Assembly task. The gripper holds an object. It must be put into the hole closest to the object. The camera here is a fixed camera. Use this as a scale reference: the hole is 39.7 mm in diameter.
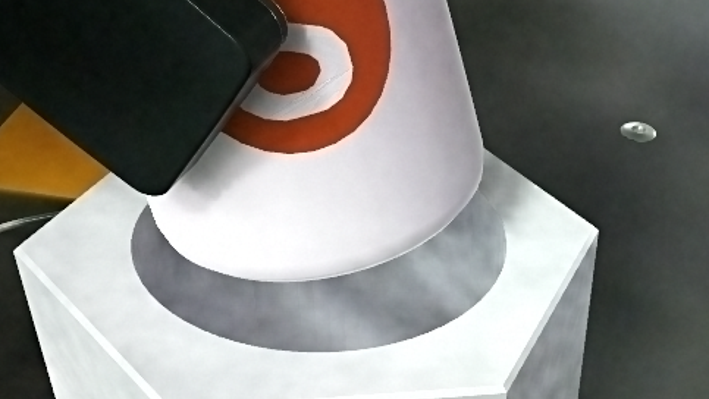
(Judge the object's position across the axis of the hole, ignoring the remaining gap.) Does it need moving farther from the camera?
No.
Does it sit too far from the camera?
Yes.
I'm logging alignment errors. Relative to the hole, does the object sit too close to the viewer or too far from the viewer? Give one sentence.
It sits too far from the viewer.
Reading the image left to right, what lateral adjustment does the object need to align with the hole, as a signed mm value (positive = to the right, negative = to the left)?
-0.6 mm
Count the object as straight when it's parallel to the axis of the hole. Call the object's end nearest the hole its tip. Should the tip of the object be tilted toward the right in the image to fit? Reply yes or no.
no
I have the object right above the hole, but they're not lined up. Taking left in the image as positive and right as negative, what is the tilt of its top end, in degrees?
11.4°
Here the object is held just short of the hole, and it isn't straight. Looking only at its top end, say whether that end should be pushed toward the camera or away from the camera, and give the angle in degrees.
Toward the camera, 2.9°
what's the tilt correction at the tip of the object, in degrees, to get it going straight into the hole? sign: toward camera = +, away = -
-2.9°
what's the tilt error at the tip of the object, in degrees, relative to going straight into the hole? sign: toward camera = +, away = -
+2.9°
